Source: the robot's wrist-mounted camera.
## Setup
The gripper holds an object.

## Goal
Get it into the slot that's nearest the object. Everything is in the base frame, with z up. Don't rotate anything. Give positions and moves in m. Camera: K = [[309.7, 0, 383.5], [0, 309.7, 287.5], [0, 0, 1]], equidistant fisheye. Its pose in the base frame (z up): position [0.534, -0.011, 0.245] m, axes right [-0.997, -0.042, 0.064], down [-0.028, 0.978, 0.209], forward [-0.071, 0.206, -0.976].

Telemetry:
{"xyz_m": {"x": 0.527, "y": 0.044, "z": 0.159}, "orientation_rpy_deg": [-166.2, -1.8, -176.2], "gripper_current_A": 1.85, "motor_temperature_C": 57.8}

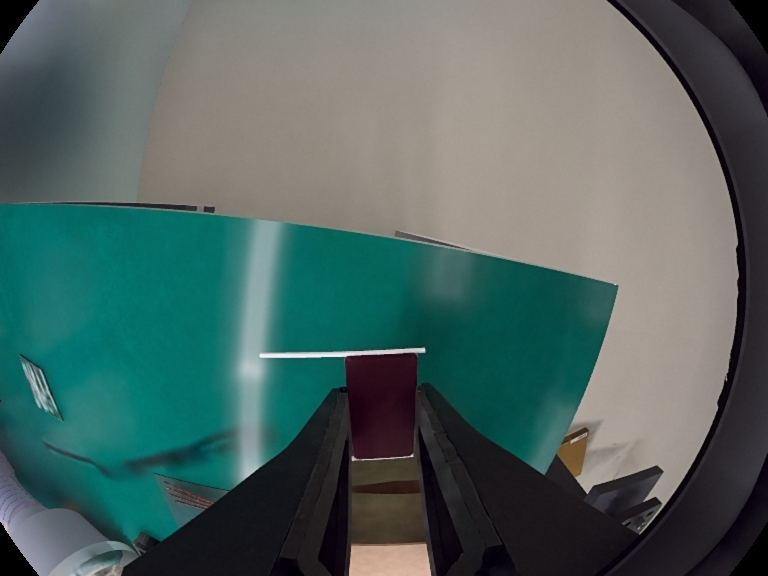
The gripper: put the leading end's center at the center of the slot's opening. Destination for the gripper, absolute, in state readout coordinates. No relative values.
{"x": 0.510, "y": 0.072, "z": 0.149}
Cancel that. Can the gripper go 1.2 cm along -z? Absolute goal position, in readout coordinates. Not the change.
{"x": 0.527, "y": 0.044, "z": 0.147}
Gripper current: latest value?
1.85 A
